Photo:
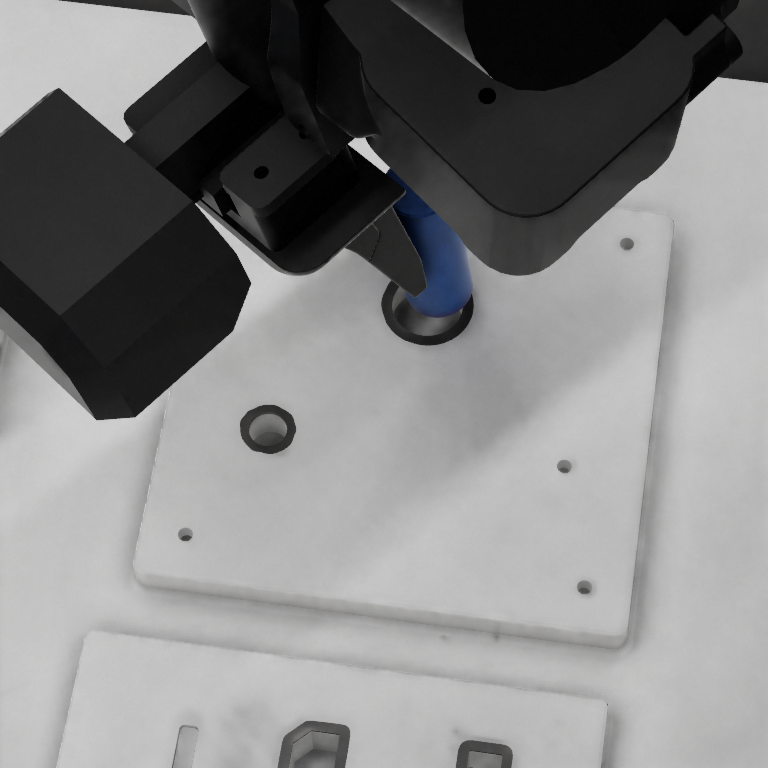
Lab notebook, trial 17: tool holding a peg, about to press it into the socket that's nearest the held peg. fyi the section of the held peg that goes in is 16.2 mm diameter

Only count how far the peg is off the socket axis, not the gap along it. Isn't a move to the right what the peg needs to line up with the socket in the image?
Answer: No
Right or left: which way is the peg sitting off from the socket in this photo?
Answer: right
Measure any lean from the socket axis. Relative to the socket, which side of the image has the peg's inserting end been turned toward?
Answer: Right
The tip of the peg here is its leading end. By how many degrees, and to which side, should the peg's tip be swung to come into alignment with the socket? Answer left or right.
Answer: 6 degrees, left
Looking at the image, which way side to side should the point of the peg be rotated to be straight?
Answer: Left
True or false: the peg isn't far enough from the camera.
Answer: False
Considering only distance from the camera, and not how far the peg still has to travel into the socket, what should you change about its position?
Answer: Move it closer to the camera
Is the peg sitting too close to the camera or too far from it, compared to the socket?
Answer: Too far
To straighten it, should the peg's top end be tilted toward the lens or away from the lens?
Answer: Away from the lens, 4 degrees.
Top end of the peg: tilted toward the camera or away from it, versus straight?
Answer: Toward
